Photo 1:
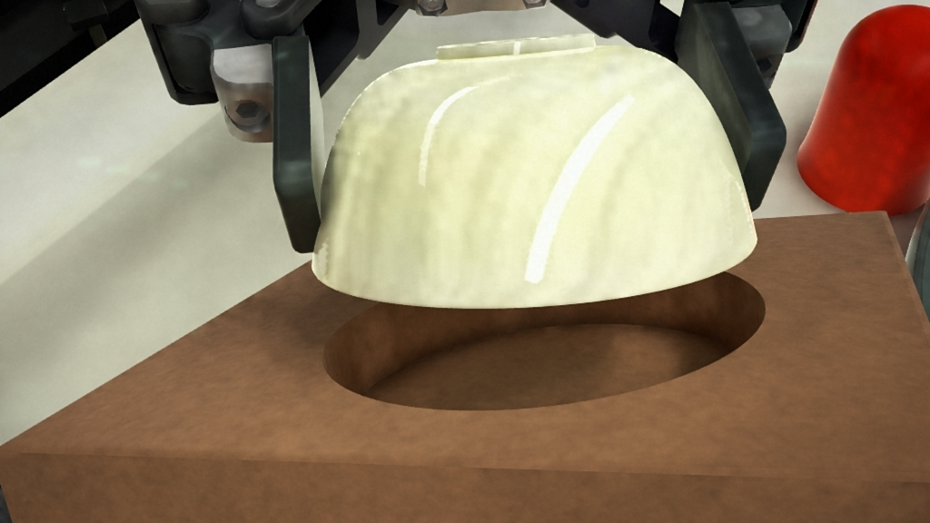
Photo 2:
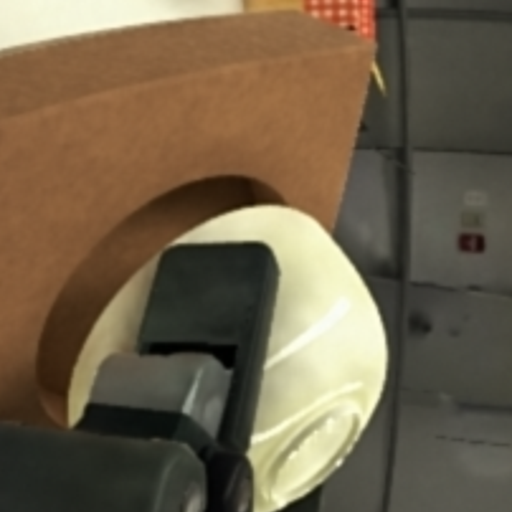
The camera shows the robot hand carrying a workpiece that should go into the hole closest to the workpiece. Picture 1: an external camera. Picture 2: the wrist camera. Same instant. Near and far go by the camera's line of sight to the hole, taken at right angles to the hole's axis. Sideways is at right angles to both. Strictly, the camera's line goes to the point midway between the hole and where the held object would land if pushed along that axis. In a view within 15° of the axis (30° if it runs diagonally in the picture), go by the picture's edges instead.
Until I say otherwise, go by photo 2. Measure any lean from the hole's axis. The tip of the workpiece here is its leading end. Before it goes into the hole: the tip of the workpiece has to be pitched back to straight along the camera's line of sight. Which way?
Toward the lens

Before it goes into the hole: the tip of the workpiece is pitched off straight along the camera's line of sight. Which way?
Away from the lens
